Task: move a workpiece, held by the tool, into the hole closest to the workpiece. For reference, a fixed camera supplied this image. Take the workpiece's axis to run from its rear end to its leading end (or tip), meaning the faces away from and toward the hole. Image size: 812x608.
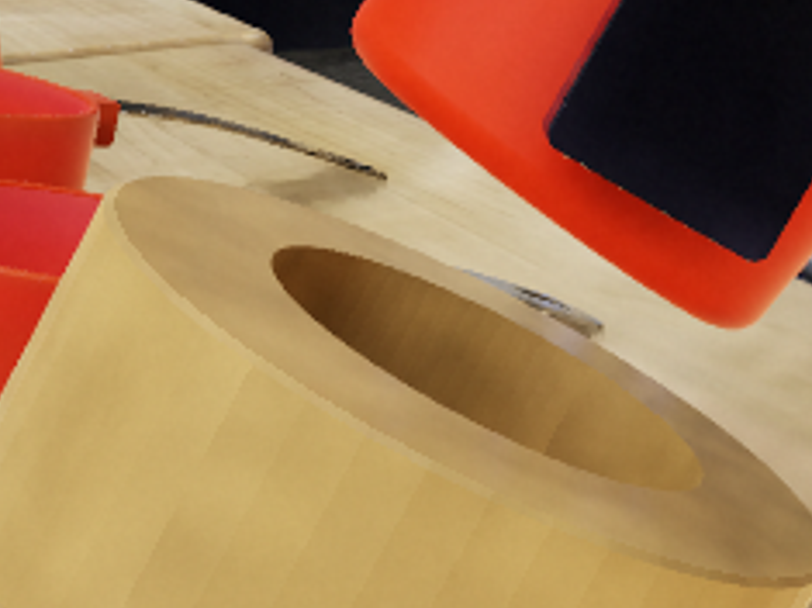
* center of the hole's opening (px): x=496, y=363
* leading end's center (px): x=545, y=193
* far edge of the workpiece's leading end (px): x=555, y=181
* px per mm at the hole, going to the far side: 2.0
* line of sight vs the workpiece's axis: 85.6 deg
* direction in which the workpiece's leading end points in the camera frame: [-0.61, 0.79, 0.03]
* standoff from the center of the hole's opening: 20.2 mm
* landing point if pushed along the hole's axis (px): x=453, y=361

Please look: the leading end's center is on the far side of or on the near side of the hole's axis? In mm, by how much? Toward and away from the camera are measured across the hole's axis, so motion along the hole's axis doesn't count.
8.7 mm to the near side

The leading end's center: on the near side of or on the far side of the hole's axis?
near side

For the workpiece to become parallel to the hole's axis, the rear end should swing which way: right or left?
left

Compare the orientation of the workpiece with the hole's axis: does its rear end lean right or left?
right

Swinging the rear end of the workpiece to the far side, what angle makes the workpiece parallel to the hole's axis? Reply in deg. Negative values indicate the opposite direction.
-1.4
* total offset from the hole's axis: 9.6 mm
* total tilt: 8.7 deg
